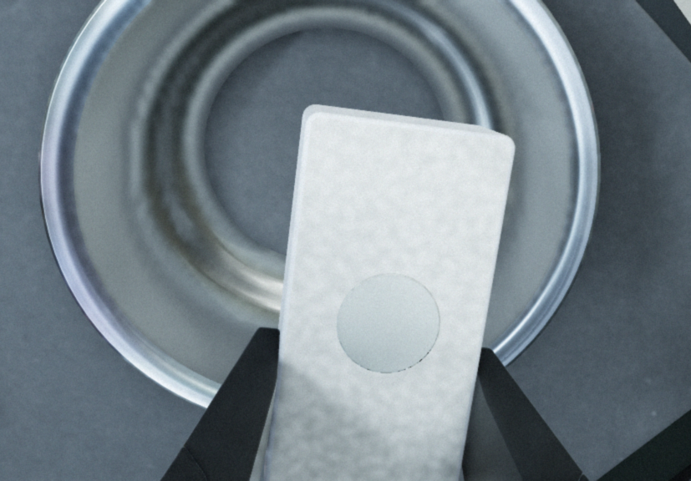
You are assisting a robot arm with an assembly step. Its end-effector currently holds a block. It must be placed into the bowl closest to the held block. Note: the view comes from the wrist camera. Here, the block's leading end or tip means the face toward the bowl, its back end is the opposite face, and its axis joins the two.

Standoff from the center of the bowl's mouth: 34.0 mm

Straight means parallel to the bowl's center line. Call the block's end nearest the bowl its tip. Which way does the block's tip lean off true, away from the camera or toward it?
Away

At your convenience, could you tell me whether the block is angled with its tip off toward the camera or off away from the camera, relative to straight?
Away
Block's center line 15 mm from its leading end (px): (382, 313)
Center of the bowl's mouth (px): (331, 197)
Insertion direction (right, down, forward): [-0.10, -0.32, 0.94]
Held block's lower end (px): (373, 290)
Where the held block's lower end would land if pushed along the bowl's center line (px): (363, 236)
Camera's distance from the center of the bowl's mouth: 19.8 cm

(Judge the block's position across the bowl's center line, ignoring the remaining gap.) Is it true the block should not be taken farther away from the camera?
Yes

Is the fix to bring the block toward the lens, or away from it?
Toward the lens, 10.7 mm.

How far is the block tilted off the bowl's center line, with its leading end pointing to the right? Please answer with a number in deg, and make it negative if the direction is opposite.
-3

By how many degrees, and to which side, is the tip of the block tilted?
3° to the left
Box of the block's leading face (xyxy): [263, 101, 489, 458]
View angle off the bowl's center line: 16°
